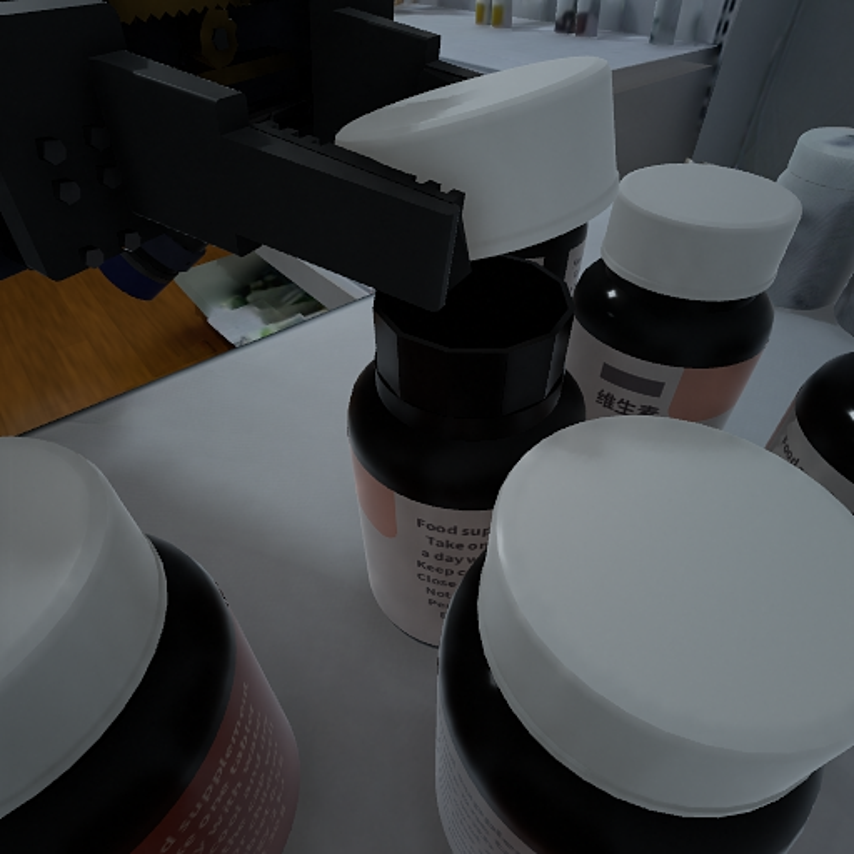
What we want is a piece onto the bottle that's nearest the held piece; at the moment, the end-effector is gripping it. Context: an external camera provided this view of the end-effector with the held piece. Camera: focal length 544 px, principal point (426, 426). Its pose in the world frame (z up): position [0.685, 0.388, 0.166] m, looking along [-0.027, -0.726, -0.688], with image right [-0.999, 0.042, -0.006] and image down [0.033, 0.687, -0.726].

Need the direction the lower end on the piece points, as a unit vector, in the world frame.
[-0.23, 0.12, -0.97]
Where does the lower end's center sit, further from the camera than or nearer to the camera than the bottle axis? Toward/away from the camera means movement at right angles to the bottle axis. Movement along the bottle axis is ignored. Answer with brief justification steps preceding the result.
Lower end at (484, 211), bottle at (471, 294)
Gap along the axis ≈ 17.0 mm
Pushed straight on, it lands at (479, 292)
Its miss has a component of 2.9 px further from the camera
Scale that way ≈ 2.43 px/mm
Offset = 2.9 / 2.43 = 1.2 mm
Answer: further
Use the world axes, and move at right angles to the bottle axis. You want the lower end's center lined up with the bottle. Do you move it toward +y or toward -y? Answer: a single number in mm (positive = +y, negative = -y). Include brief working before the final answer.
Move to the right ≈ -1.5 mm, along [-0.99, 0.14, 0.00]
Move further from the camera ≈ -1.2 mm, along [-0.14, -0.99, 0.00]
y: -1.5 × 0.14 + -1.2 × -0.99 = 1.0 mm
Answer: +1.0
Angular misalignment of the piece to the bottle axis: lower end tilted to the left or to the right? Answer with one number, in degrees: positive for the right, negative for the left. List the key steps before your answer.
Lower end at (484, 211)
10 mm back along its center line: (474, 154)
If it were straight, that would be at (488, 154)
The difference has a component of 13.9 px to the left
At about 5.68 px/mm, that's 13.9 / 5.68 = 2.4 mm
Its top leans asin(2.4 / 10) = 14° that way, so its lower end points to the right
Answer: +14
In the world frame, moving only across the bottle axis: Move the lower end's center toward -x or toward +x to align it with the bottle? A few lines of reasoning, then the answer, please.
Move to the right ≈ -1.5 mm, along [-0.99, 0.14, 0.00]
Move further from the camera ≈ -1.2 mm, along [-0.14, -0.99, 0.00]
x: -1.5 × -0.99 + -1.2 × -0.14 = 1.7 mm
Answer: +x
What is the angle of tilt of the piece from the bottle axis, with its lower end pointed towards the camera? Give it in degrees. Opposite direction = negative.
+5
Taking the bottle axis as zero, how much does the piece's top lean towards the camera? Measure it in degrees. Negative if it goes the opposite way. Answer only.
-5
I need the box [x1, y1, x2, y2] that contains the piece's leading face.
[363, 168, 619, 265]
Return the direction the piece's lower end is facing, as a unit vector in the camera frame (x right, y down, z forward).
[0.24, 0.78, 0.58]
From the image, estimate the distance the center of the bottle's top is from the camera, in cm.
11.7 cm
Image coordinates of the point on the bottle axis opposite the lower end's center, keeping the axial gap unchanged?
(476, 213)
